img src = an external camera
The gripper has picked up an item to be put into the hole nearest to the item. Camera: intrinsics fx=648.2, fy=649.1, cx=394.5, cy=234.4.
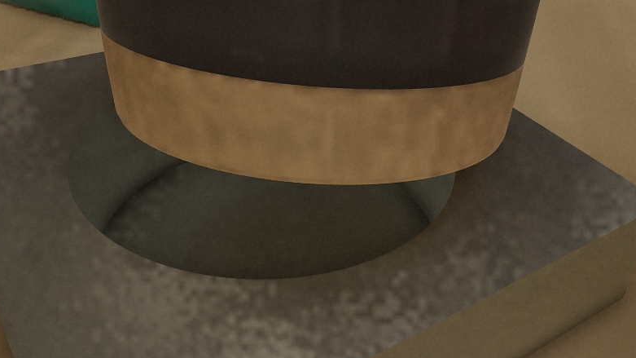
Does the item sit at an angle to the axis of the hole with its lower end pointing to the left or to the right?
Left

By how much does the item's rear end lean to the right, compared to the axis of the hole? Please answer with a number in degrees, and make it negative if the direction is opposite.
2.1

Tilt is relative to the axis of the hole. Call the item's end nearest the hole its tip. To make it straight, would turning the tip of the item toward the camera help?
No

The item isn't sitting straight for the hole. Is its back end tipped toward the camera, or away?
Away

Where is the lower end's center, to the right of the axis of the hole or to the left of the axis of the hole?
Right

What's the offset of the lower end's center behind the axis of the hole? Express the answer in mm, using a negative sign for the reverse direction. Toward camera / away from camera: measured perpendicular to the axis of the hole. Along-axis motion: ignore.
-3.9

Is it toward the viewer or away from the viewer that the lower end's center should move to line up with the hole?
Away

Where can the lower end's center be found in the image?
(317,108)

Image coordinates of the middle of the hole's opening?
(269,147)

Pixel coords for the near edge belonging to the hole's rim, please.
(265,280)

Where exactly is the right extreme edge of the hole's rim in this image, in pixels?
(453,148)

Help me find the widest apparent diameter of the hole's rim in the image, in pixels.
388 px

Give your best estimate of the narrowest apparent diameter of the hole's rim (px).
216 px

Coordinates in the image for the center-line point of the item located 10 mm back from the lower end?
(319,57)

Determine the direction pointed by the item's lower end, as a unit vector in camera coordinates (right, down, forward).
[-0.09, 0.88, 0.47]

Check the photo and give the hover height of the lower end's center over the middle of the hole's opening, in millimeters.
11.6 mm

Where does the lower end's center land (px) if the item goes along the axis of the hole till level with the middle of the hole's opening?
(316,158)

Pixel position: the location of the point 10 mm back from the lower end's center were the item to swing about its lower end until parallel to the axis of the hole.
(317,61)

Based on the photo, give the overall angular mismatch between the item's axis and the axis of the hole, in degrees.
11.7°
